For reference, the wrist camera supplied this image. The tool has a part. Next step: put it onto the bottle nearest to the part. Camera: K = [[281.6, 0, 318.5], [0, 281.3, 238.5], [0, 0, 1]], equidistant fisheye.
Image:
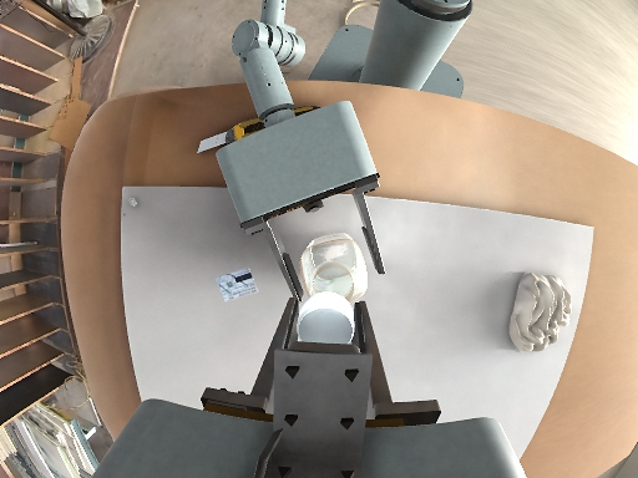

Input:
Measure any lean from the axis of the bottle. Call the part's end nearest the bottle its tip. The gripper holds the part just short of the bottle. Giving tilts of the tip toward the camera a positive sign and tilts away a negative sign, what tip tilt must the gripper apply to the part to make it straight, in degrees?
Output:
-10°
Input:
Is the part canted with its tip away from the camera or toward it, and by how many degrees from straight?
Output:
Tip toward the camera, 10°
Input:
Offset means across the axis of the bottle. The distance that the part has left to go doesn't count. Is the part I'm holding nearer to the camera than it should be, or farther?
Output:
It's farther than it should be.
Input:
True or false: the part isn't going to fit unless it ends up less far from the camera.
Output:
True
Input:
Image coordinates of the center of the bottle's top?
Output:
(333, 288)
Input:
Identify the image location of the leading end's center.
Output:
(326, 315)
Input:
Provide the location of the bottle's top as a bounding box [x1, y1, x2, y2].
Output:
[312, 267, 354, 308]
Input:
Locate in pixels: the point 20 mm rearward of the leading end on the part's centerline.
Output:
(325, 331)
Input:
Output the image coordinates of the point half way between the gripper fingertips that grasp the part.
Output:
(326, 318)
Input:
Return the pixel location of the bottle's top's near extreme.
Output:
(333, 267)
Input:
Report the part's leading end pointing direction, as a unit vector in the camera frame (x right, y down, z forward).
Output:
[0.06, -0.25, 0.97]
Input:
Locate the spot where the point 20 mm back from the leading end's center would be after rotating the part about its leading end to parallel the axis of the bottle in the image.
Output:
(326, 326)
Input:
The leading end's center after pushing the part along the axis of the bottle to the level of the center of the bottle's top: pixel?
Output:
(327, 304)
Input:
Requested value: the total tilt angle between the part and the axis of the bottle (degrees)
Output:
10 degrees
